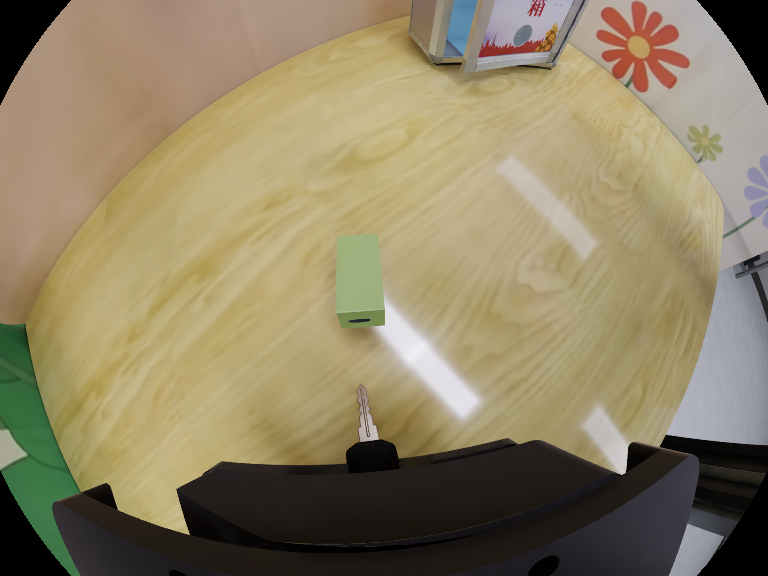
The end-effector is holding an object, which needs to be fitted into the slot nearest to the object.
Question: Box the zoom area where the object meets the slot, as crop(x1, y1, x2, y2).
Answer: crop(260, 270, 460, 470)
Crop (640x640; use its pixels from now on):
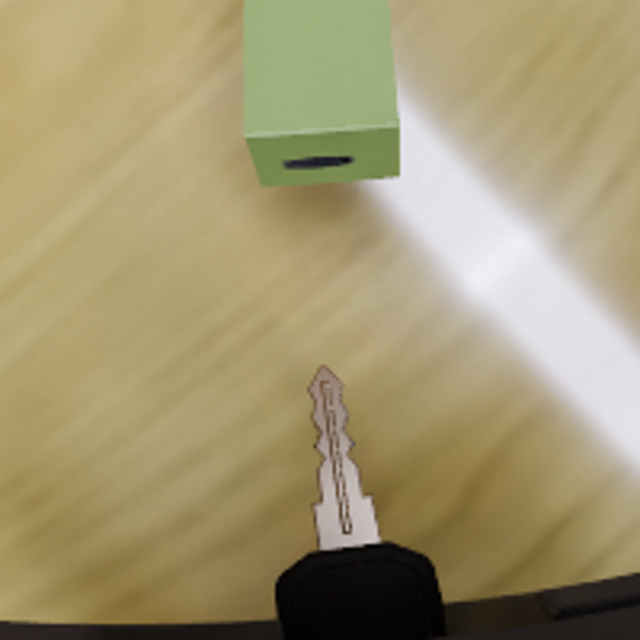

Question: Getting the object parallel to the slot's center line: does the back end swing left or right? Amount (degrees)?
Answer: 5 deg left

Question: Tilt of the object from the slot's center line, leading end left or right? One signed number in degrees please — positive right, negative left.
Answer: -5

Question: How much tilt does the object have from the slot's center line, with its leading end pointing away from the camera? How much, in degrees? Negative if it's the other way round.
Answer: -2

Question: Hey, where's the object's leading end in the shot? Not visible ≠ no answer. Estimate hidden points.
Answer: [322, 366]

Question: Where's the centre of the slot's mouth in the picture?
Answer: [318, 162]

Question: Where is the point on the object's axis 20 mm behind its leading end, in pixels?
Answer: [344, 513]

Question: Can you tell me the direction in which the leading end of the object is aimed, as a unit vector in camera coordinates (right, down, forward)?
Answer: [-0.16, -0.85, 0.50]

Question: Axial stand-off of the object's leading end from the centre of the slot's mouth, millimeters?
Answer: 29.5 mm

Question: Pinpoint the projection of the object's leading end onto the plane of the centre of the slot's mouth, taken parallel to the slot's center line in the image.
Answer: [312, 168]

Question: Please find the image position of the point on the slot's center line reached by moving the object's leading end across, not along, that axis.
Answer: [329, 362]

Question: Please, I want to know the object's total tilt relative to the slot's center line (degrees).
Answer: 5
